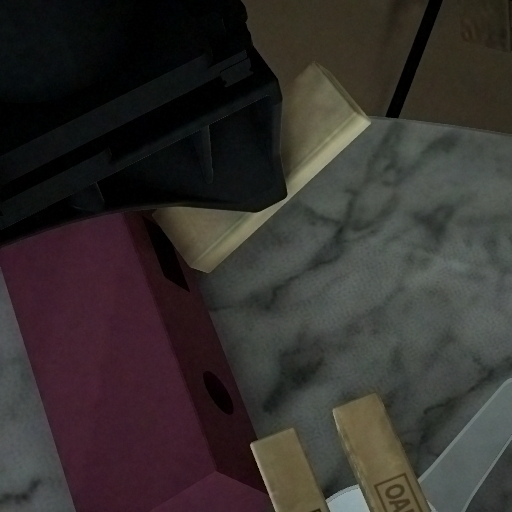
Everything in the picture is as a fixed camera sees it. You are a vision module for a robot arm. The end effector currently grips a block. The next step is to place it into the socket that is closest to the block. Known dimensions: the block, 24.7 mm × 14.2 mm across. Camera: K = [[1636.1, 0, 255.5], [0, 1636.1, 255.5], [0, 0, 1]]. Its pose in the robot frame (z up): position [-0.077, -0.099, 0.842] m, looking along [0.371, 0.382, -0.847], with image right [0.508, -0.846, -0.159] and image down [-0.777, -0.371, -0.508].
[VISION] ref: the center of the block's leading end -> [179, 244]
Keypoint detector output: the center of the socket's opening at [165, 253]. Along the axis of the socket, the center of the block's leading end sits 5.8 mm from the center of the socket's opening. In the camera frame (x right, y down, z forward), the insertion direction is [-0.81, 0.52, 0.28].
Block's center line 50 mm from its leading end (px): [286, 143]
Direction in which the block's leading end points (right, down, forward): [-0.72, 0.66, 0.22]
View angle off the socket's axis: 71.4 deg
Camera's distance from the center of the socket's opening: 55.1 cm

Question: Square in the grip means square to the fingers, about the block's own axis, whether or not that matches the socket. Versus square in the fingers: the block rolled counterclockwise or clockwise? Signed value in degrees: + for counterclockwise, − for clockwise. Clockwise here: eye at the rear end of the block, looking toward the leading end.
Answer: 14.0

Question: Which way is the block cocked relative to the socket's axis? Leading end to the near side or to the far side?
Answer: Near side

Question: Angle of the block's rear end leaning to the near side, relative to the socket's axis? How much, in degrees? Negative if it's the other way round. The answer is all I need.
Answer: -3.3

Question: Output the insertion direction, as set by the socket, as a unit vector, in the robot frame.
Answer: [-0.71, 0.59, -0.37]

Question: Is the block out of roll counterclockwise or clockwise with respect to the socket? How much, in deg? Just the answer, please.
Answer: Counterclockwise, 12.5 deg

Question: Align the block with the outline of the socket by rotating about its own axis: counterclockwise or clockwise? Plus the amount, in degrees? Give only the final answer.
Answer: Clockwise, 12.5 deg

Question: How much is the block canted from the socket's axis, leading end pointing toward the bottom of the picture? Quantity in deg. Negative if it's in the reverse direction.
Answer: 9.3

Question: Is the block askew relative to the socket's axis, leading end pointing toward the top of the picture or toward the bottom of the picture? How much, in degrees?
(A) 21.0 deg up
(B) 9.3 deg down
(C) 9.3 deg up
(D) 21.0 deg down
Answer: B

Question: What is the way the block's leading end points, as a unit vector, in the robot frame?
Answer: [-0.80, 0.45, -0.41]

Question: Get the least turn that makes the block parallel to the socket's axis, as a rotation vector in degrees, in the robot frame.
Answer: [4, 0, -9]

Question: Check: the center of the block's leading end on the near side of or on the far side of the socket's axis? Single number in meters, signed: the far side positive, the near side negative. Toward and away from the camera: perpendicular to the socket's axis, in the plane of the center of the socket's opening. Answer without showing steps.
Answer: -0.0002

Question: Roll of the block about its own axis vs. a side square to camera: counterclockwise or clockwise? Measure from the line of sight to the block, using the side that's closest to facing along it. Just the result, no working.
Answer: Clockwise

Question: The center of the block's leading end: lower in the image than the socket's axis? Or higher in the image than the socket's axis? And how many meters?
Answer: Higher, 0.0001 m
